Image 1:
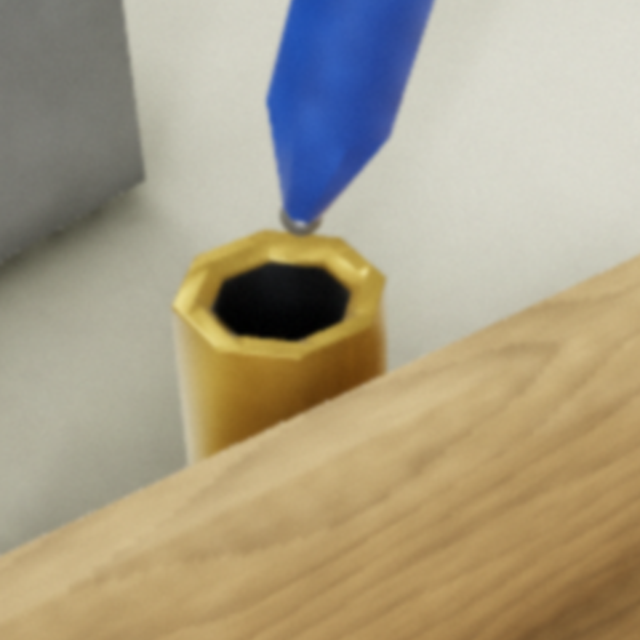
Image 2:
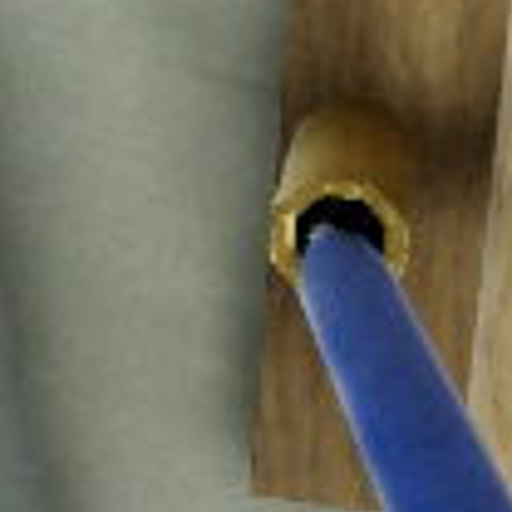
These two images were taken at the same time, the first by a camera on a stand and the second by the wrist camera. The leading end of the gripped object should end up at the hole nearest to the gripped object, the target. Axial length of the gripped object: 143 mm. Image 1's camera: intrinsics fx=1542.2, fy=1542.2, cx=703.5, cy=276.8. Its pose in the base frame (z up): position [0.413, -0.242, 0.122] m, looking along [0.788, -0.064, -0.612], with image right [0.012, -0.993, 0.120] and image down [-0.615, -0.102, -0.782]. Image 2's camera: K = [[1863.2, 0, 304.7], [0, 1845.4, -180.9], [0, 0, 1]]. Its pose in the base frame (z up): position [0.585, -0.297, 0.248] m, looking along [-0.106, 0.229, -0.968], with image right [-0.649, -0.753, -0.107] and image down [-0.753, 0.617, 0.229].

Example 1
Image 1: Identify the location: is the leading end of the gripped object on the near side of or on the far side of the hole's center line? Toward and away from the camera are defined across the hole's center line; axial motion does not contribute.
Far side

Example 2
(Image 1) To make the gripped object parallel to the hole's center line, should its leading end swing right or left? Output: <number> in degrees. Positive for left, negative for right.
-13

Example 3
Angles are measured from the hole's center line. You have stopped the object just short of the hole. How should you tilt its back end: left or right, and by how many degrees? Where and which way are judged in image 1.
Left, 13°

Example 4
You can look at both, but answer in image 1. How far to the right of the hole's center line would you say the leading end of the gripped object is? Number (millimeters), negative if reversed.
2

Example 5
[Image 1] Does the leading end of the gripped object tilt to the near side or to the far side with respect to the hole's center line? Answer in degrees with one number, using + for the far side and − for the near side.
10
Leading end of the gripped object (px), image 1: [297, 230]
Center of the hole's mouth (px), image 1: [281, 289]
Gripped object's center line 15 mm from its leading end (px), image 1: [333, 102]
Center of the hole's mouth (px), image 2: [338, 242]
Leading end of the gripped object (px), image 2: [321, 232]
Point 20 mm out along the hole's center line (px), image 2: [323, 320]
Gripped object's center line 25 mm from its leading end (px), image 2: [359, 312]
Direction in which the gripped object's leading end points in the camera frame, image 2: [-0.16, -0.14, 0.98]
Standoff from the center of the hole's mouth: 4 mm
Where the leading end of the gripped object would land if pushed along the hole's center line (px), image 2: [324, 218]
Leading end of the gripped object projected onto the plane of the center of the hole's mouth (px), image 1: [298, 265]
